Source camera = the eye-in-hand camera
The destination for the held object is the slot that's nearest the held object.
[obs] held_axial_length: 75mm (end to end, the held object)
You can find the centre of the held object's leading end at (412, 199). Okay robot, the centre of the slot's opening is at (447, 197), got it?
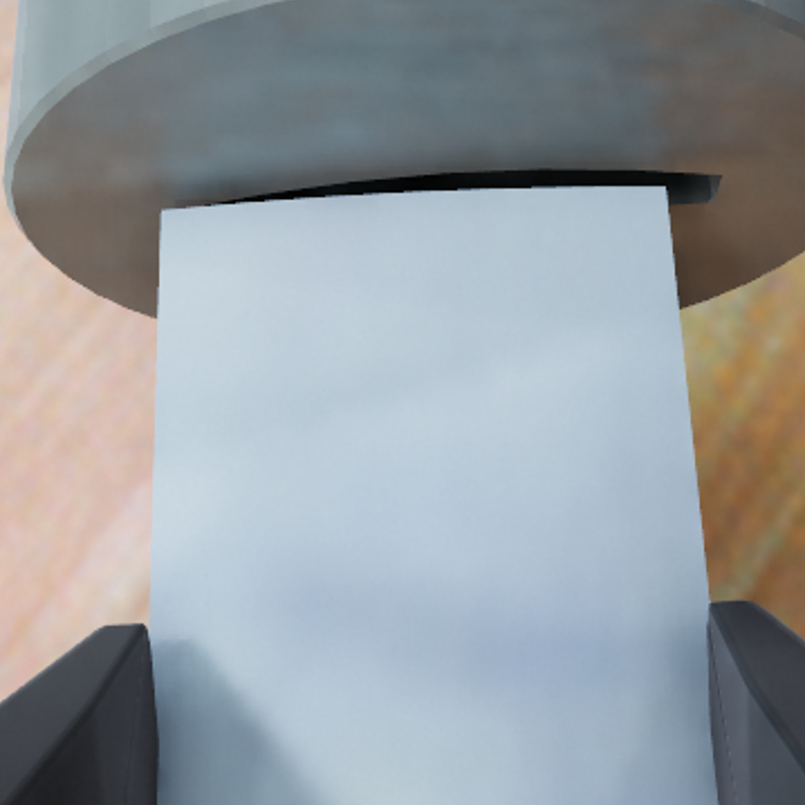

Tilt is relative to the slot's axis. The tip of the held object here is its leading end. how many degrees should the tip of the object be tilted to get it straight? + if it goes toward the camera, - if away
-9°
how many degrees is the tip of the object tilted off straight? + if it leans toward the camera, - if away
+9°
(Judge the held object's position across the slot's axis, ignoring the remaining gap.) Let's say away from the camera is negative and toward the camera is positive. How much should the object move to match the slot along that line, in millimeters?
-3.3 mm
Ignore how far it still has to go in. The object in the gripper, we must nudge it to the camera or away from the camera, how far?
Away from the camera, 3.3 mm.
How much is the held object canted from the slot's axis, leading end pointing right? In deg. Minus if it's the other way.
+1
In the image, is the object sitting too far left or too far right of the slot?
Left
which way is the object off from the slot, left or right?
left
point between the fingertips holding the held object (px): (432, 712)
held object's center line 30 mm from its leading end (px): (431, 693)
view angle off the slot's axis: 66 deg
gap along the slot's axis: 1.5 mm
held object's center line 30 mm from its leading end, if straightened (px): (439, 682)
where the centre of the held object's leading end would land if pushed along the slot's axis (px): (411, 179)
